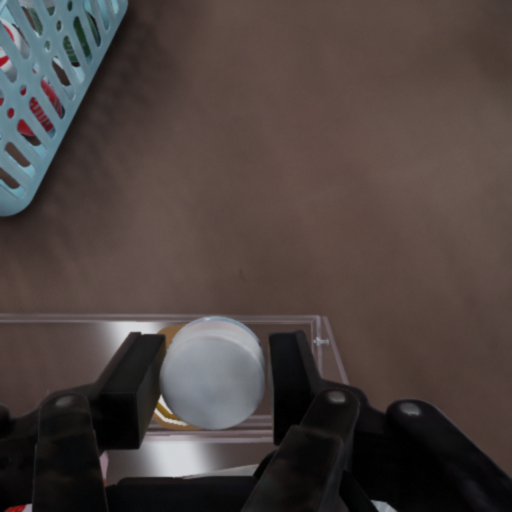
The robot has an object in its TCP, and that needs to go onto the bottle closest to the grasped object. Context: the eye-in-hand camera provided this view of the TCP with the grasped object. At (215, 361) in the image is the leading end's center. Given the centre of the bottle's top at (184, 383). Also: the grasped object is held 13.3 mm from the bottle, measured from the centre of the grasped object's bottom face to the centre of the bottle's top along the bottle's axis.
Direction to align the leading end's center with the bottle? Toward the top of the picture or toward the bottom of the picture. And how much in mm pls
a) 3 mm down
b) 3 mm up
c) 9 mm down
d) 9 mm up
c
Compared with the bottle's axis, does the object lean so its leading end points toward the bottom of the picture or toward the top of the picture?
Up
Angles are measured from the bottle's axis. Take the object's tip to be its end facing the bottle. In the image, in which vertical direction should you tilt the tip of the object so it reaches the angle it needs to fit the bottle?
Down
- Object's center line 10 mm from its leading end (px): (213, 374)
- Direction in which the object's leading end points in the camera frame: [-0.02, -0.23, 0.97]
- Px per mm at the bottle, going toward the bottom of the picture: 2.5
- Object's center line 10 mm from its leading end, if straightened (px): (215, 362)
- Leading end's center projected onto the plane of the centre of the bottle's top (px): (217, 361)
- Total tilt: 26 deg
